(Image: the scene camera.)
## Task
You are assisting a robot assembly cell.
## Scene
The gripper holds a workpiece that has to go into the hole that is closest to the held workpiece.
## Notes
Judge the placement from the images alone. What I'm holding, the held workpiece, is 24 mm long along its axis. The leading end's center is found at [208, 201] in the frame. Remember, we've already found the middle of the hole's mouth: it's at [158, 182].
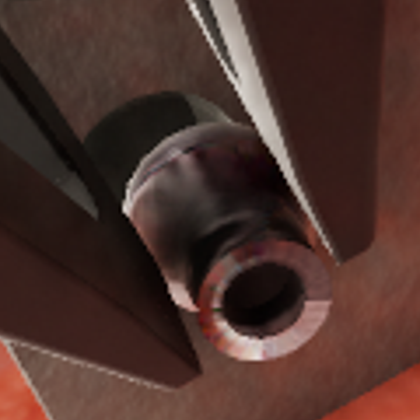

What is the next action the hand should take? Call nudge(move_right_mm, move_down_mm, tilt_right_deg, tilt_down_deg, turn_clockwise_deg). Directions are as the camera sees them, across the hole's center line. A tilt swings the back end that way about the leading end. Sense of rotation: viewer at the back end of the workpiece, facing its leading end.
nudge(-1.9, 0.2, 10, -4, 0)
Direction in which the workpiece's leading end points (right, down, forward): [-0.06, -0.45, 0.89]
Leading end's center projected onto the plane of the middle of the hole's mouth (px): [177, 180]
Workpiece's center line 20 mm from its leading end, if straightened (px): [293, 261]
